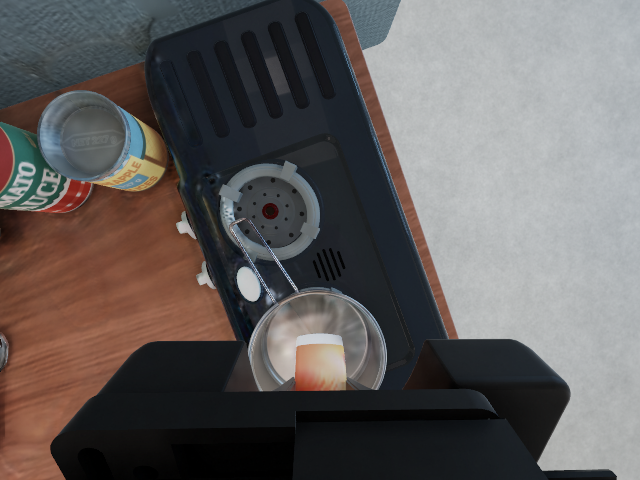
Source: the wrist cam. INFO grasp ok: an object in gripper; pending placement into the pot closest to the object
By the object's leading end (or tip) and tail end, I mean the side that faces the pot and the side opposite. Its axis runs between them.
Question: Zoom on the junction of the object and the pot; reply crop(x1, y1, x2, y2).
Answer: crop(180, 240, 410, 470)
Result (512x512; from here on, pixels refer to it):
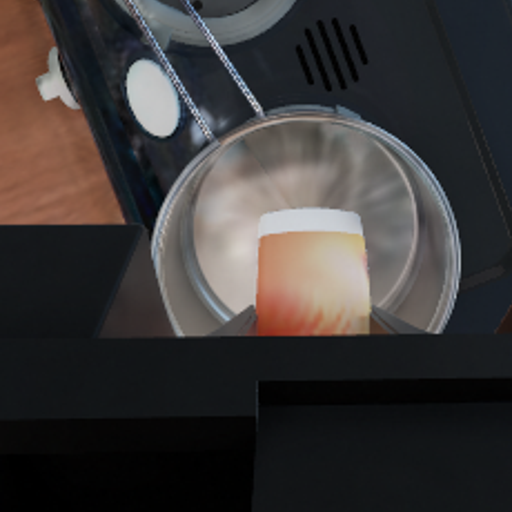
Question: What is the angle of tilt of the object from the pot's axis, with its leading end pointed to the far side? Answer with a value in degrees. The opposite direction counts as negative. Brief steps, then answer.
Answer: If it were straight, the object would be seen about 31° from end-on
It's seen about 27° from end-on
Its tail end leans 31 - 27 = 4° to the near side, so its leading end points to the far side
Answer: 4
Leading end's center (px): [309, 313]
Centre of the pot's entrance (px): [307, 266]
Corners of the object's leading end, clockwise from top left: [259, 207], [359, 205], [360, 420], [259, 423]
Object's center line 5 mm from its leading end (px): [310, 323]
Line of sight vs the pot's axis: 27°
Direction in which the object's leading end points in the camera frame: [-0.03, 0.03, 1.00]
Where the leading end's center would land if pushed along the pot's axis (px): [307, 268]
